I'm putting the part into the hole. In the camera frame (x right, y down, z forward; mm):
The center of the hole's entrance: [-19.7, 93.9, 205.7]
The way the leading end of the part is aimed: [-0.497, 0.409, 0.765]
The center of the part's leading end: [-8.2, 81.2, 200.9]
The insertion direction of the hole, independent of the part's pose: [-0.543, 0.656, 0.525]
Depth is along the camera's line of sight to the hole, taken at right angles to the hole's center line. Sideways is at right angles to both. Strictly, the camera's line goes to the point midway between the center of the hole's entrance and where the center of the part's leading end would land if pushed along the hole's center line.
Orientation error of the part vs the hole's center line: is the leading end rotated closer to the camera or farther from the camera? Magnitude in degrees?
Farther, 16 degrees
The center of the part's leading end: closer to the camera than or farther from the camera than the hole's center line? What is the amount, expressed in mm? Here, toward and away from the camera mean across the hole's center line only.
Farther, 4.9 mm
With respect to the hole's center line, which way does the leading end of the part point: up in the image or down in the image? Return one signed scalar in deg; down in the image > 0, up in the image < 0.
-13
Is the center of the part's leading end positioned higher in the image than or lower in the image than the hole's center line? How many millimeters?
Higher, 0.8 mm
